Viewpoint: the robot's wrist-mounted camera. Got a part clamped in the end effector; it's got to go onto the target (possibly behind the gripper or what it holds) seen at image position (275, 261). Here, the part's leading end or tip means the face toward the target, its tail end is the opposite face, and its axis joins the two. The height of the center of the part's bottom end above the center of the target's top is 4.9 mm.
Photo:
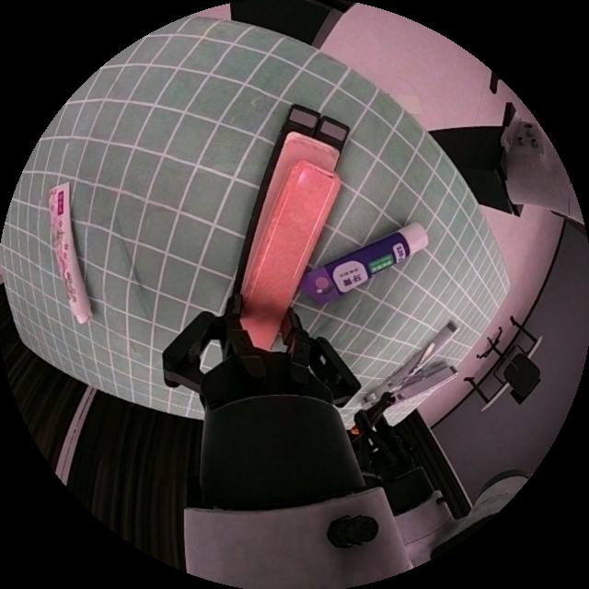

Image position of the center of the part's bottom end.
(277,266)
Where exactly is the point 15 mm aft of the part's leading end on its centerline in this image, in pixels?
(278,271)
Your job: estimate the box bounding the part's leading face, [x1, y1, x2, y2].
[229, 156, 340, 347]
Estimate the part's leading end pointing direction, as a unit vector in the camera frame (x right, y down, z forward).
[-0.18, -0.46, 0.87]
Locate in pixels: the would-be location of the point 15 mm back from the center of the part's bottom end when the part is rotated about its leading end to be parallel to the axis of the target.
(278,272)
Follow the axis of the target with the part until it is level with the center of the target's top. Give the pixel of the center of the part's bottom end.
(276,264)
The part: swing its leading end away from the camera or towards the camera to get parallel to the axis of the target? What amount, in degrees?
towards, 1.8 deg
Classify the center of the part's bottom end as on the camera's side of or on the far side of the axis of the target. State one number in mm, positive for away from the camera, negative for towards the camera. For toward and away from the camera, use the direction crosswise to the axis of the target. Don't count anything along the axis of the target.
2.8
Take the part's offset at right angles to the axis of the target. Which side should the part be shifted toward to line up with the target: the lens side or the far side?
the lens side
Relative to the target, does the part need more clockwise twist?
No.
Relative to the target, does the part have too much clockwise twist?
Yes.
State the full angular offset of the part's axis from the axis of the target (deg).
1.8 deg
